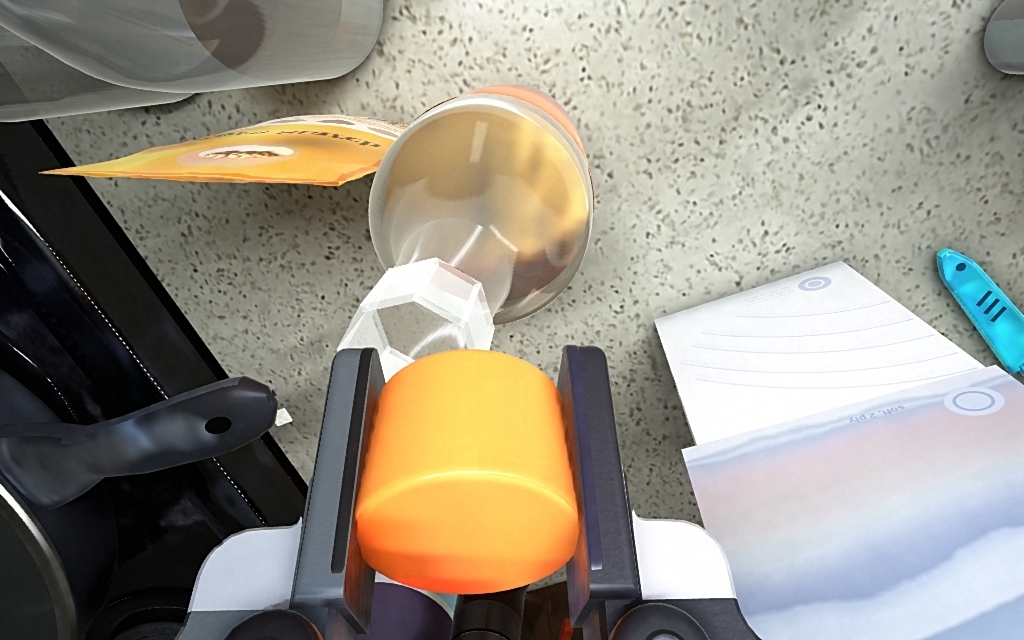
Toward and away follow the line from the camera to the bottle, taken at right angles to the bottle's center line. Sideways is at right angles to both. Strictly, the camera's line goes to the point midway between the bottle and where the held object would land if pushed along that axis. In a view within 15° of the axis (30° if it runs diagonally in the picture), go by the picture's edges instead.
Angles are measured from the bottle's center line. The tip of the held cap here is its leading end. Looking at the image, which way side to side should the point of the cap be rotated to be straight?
Right

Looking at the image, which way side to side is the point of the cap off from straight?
Left

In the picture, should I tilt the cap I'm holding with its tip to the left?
No

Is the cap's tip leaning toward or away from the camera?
It's leaning toward the camera.

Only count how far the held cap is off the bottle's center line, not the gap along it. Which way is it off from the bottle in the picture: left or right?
Right

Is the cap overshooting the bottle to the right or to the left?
right

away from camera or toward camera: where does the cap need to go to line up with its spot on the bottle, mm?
toward camera, 0.9 mm

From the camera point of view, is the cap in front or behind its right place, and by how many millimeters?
Behind, 0.9 mm
